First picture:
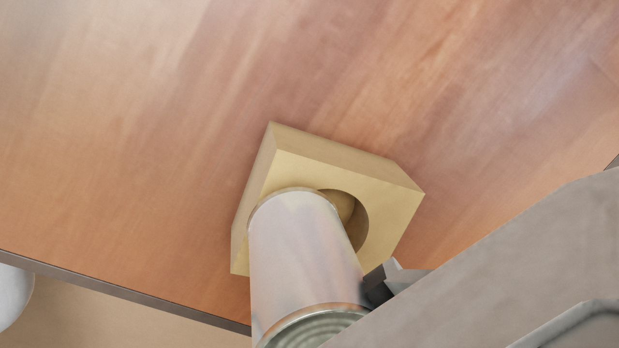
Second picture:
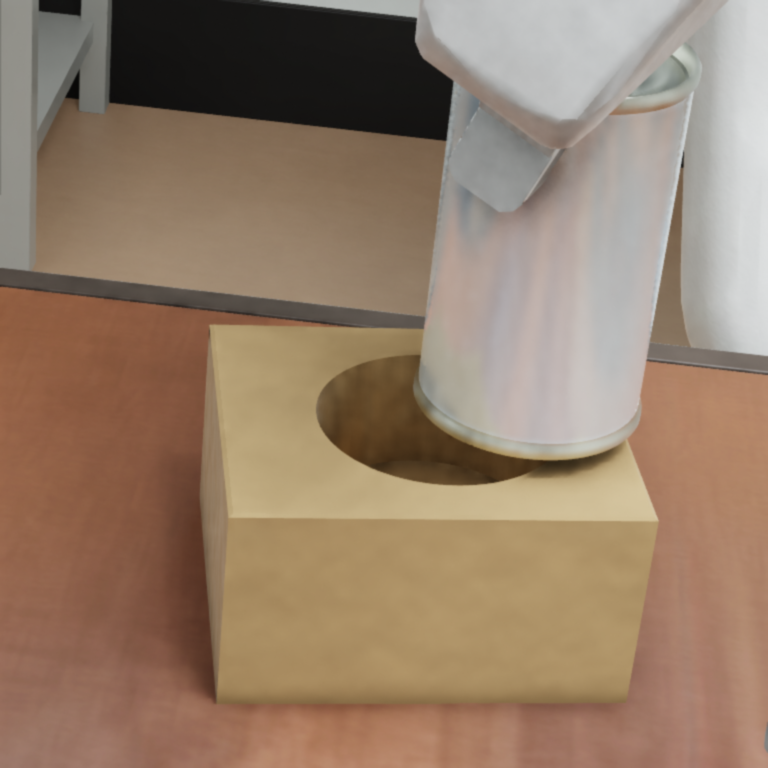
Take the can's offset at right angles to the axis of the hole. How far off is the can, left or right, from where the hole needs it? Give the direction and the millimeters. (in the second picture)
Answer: 19.7 mm right
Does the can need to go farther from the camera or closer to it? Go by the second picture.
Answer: Closer to the camera, by 2.7 mm.
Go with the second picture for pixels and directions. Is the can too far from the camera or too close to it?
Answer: Too far from the camera, by 2.7 mm.
